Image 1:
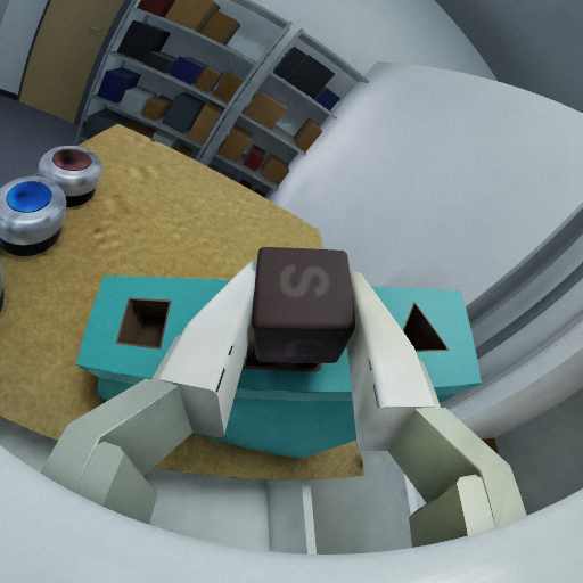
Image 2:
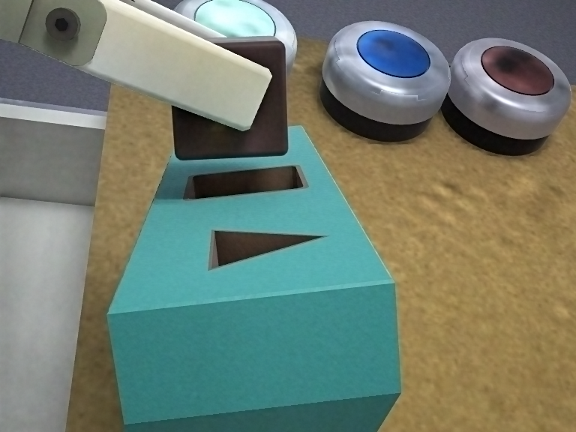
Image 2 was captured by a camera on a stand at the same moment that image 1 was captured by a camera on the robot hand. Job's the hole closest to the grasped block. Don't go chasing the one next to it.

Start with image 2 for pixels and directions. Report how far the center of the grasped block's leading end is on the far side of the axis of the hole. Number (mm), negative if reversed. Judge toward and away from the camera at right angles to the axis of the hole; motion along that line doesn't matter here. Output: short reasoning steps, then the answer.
Image 2: leading end at (231, 149), hole at (245, 181)
Image 1: leading end at (297, 327), hole at (280, 331)
Let g be the gap along the axis, d the offset away from image 2's camera, and s the offset to the right in image 2
s ≈ -3.1 mm
In image 2 it looks 9.9 mm out along the axis: 0.98 g + 0.21 d = 9.9
In image 1 it looks 6.9 mm across the axis (right is positive): -1.0 d + 0.03 s = 6.9
Solving: g = 11.6 mm, d = -7.0 mm
Answer: -7.0

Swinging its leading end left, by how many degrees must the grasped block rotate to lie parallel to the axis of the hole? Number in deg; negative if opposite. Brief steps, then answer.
Leading end at (231, 149)
30 mm back along its center line: (226, 46)
If it were straight, that would be at (220, 46)
The difference has a component of 6.2 px right
At about 3.5 px/mm, that's 6.2 / 3.5 = 1.8 mm
Its tail end leans asin(1.8 / 30) = 3° that way, so its leading end points left
Answer: -3

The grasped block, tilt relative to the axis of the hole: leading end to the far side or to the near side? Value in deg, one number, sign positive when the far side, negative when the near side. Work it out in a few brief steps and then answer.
If it were straight, the grasped block would be seen about 80° from end-on
It's seen about 79° from end-on
Its tail end leans 80 - 79 = 1° to the near side, so its leading end points to the far side
Answer: 1

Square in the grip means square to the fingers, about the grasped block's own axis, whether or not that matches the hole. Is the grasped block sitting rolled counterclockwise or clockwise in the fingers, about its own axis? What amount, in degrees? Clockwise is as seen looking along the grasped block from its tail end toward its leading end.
counterclockwise, 5°
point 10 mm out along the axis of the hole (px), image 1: (280, 322)
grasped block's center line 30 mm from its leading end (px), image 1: (304, 285)
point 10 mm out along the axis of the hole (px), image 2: (241, 149)
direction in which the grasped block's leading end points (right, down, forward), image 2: [0.03, 0.96, 0.27]
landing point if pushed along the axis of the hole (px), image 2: (235, 187)
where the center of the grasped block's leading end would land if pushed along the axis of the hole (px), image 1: (296, 337)

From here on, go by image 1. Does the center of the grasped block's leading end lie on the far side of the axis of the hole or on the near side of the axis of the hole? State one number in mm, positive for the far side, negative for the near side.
-2.7

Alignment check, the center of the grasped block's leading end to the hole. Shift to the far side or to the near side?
far side
